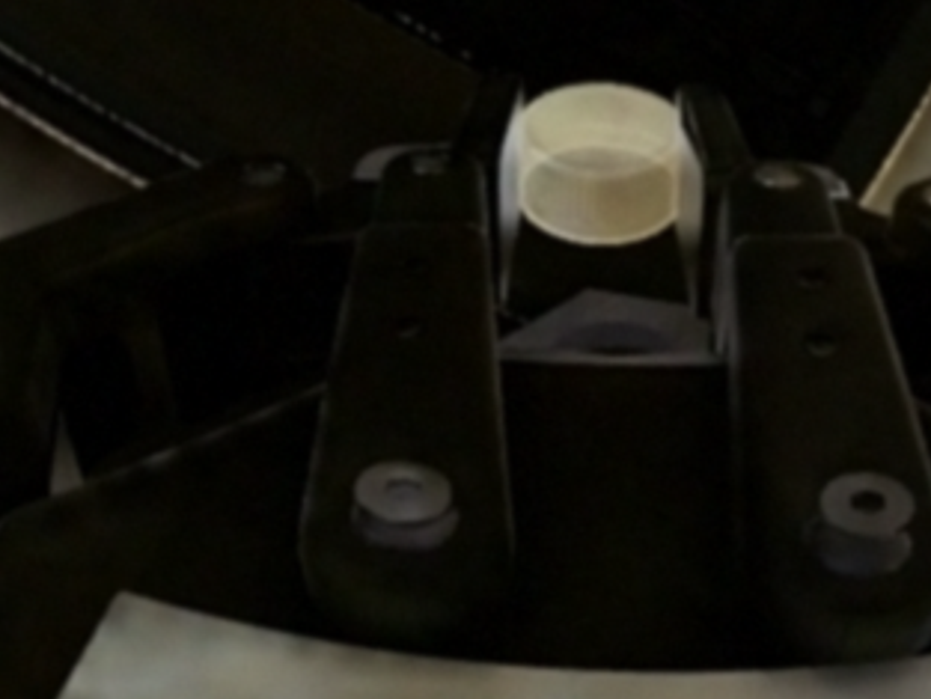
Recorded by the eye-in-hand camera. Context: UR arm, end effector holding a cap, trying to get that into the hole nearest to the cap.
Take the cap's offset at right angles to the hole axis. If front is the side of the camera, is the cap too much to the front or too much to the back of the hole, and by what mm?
Too much to the front, 7 mm.
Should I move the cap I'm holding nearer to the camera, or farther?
I should move it farther.
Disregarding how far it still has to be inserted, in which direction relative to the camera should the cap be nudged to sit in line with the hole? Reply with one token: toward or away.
away
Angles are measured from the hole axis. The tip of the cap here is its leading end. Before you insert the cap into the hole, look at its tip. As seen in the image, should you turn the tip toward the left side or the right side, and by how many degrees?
The right side, 5 degrees
